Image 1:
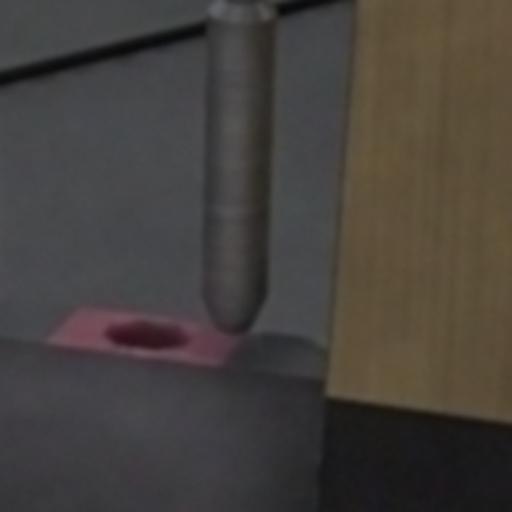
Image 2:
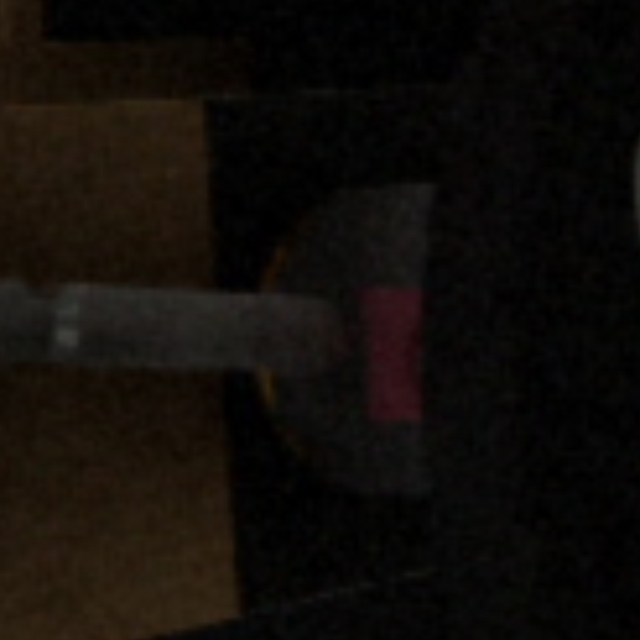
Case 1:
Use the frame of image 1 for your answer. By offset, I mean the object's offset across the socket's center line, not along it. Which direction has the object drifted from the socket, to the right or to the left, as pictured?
It has drifted to the right.
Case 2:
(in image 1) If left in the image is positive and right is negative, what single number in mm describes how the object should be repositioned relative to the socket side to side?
+7.6 mm
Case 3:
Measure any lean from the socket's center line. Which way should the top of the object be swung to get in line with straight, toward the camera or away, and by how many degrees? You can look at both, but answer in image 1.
Away from the camera, 7.1°
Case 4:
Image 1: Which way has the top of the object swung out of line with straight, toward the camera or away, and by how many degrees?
Toward the camera, 7.1°
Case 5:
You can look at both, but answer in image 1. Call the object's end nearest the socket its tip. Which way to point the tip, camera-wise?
Toward the camera.
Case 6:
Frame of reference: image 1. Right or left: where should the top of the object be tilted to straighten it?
right
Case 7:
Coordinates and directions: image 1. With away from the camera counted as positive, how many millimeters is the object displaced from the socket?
-3.6 mm
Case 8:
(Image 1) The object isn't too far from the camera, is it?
No, it isn't.
